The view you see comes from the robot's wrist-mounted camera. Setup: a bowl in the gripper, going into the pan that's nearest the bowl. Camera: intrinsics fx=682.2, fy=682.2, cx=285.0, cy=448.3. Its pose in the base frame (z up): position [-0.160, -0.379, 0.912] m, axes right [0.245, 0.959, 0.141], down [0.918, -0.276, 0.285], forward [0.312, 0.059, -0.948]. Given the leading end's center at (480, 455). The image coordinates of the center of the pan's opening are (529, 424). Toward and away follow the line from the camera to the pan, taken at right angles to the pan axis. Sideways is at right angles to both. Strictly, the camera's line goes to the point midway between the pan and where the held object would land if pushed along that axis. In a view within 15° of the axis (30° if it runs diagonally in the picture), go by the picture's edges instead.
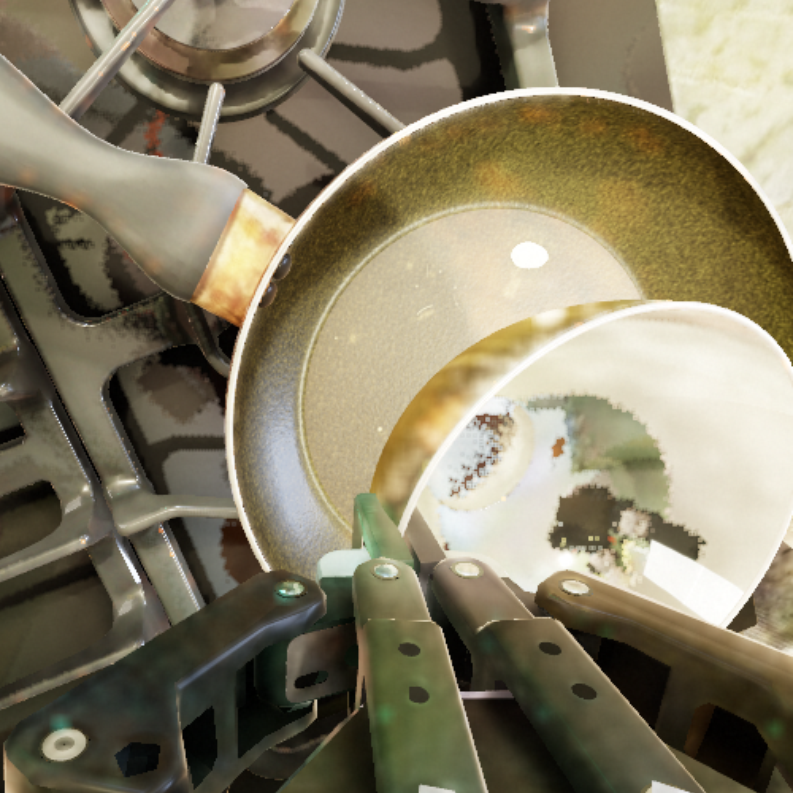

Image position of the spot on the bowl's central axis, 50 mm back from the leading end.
(584, 531)
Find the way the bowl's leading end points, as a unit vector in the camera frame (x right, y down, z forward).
[-0.30, -0.39, 0.87]
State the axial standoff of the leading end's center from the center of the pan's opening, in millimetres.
5 mm
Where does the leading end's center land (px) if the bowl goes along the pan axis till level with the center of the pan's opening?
(473, 450)
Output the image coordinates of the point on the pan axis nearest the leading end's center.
(537, 428)
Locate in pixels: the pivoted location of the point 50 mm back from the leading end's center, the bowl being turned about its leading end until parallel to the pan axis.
(560, 512)
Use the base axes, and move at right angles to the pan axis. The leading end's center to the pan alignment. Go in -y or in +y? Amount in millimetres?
+y, 20 mm
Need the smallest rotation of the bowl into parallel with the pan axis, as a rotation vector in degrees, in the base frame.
[7, -9, 0]
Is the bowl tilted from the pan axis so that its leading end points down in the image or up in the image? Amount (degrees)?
up, 1 degree
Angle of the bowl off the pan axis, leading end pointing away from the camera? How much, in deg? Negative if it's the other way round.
-12
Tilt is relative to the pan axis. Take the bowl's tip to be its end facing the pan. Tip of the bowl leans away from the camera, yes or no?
No
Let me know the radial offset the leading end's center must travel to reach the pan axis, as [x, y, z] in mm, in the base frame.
[-3.6, 20.3, 0.0]
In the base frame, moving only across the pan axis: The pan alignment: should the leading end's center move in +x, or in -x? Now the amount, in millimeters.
-x, 4 mm
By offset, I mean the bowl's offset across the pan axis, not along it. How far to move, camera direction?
12 mm away from the camera.
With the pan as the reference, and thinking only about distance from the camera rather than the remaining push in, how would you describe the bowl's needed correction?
Further from the camera
